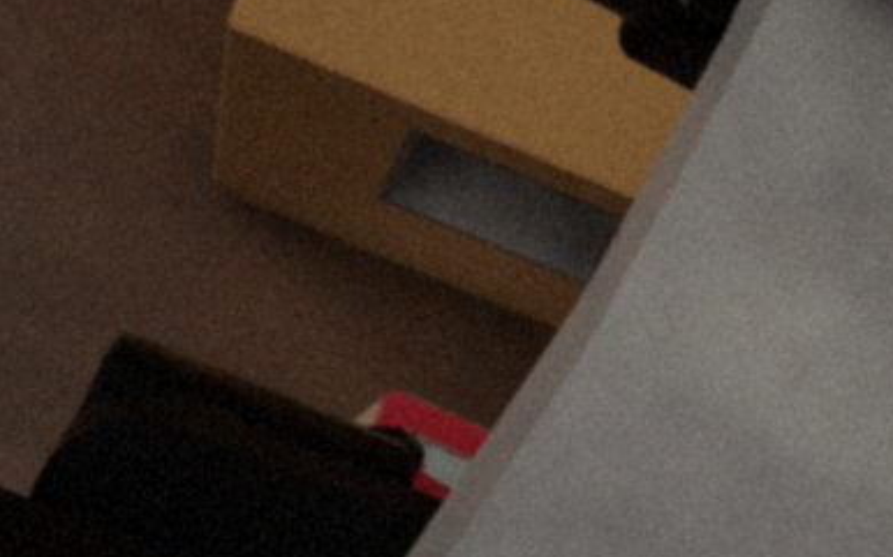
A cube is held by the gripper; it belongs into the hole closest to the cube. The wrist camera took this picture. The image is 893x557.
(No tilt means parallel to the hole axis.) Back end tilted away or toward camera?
toward

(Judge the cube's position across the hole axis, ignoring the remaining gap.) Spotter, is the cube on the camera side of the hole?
Yes

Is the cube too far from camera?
No

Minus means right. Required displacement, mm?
6 mm

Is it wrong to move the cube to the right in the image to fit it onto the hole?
Yes
